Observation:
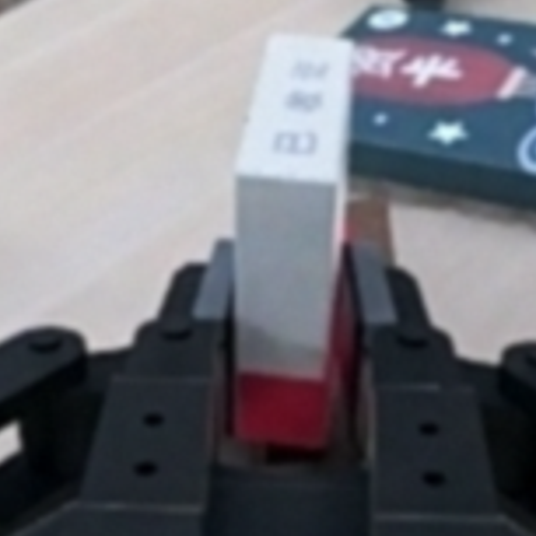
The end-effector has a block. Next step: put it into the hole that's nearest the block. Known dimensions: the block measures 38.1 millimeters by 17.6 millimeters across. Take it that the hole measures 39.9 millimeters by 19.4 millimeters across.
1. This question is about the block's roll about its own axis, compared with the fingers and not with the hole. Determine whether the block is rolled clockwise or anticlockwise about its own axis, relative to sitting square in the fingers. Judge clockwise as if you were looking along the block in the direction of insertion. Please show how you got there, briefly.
Across its bottom, its midline runs from x=247, y=355 to x=334, y=365
Square in the fingers, that would run from x=246, y=359 to x=334, y=362
So it's rolled about 6° clockwise
=> Clockwise
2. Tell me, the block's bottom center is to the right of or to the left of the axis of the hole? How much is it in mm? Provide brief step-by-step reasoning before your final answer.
Bottom at x=290, y=360, hole at x=301, y=383
Gap along the axis ≈ 6.9 mm
Pushed straight in, it lands at x=296, y=382
Its miss has a component of 4.5 px to the left
Scale that way ≈ 4.9 px/mm
Offset = 4.5 / 4.9 = 0.9 mm
=> 0.9 mm left
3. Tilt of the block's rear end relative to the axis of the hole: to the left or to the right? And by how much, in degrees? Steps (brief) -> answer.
Bottom at x=290, y=360
50 mm back along its center line: x=297, y=177
If it were straight, that would be at x=235, y=155
The difference has a component of 53.1 px to the right
At about 6.32 px/mm, that's 53.1 / 6.32 = 8.4 mm
Its rear end leans asin(8.4 / 50) = 10° that way, so its bottom points to the left
=> 10° right
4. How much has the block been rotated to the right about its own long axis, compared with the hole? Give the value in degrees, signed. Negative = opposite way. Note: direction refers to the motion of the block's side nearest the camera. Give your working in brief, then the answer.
Across its bottom, its midline runs from x=247, y=355 to x=334, y=365
Matched to the hole, that would run from x=246, y=359 to x=334, y=361
So it's rolled about 7° to the left
=> -7
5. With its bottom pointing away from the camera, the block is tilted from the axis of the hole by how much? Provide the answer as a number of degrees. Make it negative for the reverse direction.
10
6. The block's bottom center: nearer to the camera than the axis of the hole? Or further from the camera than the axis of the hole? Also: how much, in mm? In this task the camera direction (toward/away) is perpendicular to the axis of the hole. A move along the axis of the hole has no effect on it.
0.6 mm further
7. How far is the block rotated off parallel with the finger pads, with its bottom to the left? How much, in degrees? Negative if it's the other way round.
0
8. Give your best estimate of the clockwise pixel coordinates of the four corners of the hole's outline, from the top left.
x=259, y=319, x=346, y=309, x=351, y=458, x=249, y=467
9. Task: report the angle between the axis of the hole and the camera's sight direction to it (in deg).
41
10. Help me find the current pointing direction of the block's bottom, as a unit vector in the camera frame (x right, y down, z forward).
[0.01, 0.74, 0.67]
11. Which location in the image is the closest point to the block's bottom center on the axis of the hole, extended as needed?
x=295, y=361
